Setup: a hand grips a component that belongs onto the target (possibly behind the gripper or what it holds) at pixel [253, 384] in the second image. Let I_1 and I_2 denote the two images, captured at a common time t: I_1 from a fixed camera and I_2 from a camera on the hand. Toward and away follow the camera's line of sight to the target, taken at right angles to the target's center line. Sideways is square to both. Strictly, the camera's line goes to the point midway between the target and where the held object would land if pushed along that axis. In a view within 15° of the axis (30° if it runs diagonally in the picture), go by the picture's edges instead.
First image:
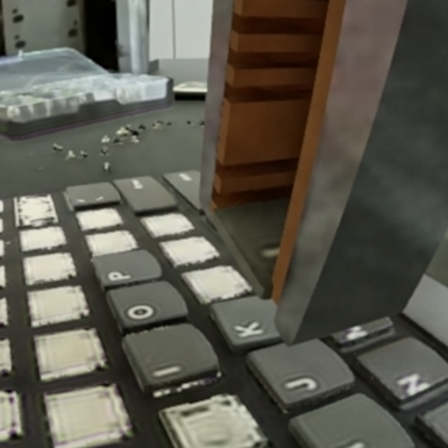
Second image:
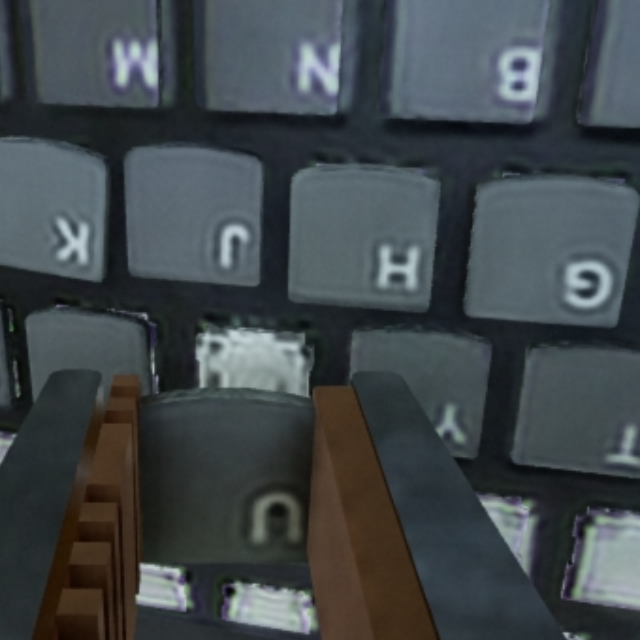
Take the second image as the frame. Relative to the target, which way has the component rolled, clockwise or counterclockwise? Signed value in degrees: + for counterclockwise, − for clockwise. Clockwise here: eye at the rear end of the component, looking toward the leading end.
-1.3
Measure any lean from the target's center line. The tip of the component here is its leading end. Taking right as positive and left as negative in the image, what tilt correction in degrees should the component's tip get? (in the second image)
13.9°
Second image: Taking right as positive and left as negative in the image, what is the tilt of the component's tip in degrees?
-13.9°
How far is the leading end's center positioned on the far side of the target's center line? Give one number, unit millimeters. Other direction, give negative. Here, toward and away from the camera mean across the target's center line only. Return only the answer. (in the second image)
-9.3
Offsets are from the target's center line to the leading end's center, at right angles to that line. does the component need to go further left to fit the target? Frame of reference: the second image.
yes
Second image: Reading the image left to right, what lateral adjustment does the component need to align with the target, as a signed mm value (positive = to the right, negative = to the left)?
-1.3 mm
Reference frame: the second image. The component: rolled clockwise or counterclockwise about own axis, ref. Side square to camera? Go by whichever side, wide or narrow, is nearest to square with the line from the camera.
clockwise
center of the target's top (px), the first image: (213, 428)
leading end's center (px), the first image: (290, 245)
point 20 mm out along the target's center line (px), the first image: (214, 326)
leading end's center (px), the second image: (225, 472)
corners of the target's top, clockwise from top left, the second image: (195, 327), (313, 337), (309, 441), (197, 428)
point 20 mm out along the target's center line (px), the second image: (209, 470)
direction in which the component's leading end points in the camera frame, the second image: [-0.02, -0.41, 0.91]
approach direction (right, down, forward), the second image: [0.24, -0.39, 0.89]
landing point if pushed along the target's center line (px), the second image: (295, 325)
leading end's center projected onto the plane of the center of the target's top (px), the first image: (272, 433)
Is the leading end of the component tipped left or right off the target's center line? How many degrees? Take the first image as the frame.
left, 6.2°
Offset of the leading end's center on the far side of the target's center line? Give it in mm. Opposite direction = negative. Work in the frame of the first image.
-0.5
